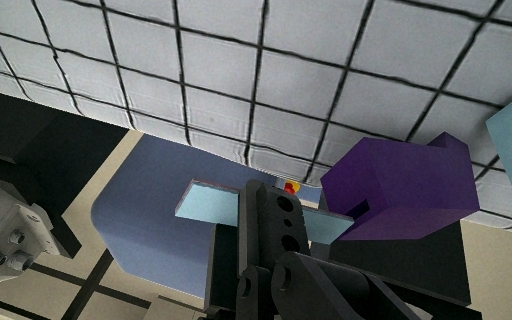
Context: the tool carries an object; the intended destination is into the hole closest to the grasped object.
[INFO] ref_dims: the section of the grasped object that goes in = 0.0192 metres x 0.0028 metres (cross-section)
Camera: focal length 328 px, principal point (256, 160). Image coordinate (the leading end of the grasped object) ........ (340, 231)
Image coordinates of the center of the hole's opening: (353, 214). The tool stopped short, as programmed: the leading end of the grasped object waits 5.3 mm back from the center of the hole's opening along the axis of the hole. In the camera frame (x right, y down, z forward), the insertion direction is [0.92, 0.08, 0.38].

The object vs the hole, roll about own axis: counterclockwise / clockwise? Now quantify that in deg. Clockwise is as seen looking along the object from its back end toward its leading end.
counterclockwise, 12°
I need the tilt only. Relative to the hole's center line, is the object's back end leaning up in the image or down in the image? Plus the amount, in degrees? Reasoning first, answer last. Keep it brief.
Leading end at (340, 231)
50 mm back along its center line: (246, 210)
If it were straight, that would be at (239, 231)
The difference has a component of 20.8 px up in the image
At about 2.52 px/mm, that's 20.8 / 2.52 = 8.3 mm
Its back end leans asin(8.3 / 50) = 10° that way, so its leading end points down in the image
Final answer: up, 10°
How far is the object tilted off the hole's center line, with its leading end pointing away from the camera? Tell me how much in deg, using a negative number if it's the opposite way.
5
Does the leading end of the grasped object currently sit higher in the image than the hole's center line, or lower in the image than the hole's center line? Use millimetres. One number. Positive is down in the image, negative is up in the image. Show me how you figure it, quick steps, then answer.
Leading end at (340, 231), hole at (353, 214)
Gap along the axis ≈ 5.3 mm
Pushed straight in, it lands at (349, 231)
Its miss has a component of 17.4 px down in the image
Scale that way ≈ 2.17 px/mm
Offset = 17.4 / 2.17 = 8.0 mm
Final answer: 8.0
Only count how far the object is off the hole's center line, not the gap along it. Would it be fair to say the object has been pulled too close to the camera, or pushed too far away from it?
pushed
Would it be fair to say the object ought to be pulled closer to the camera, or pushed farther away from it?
pulled
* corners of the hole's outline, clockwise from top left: (339, 218), (366, 198), (370, 209), (342, 228)
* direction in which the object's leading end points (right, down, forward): [0.87, 0.26, 0.43]
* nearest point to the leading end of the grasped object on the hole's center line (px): (344, 213)
